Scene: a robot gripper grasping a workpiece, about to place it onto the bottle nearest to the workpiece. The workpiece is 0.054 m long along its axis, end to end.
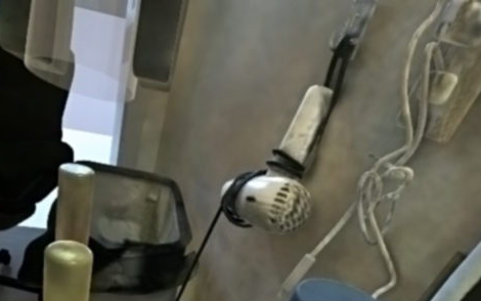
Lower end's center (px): [81, 82]
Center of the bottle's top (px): [69, 250]
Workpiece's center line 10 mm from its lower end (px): [90, 22]
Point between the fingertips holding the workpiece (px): [94, 72]
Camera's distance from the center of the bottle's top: 9.8 cm
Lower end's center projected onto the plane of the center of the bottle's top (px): [70, 245]
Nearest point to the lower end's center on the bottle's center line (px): [79, 84]

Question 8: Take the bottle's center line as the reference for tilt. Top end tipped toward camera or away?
away

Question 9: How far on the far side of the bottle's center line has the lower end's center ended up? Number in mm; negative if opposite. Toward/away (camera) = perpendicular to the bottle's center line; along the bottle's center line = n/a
2.6

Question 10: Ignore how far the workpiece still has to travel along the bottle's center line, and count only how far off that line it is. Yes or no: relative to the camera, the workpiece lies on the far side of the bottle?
Yes

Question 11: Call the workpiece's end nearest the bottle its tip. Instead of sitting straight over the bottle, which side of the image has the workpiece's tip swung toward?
Left

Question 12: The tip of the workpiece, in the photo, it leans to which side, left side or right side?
left
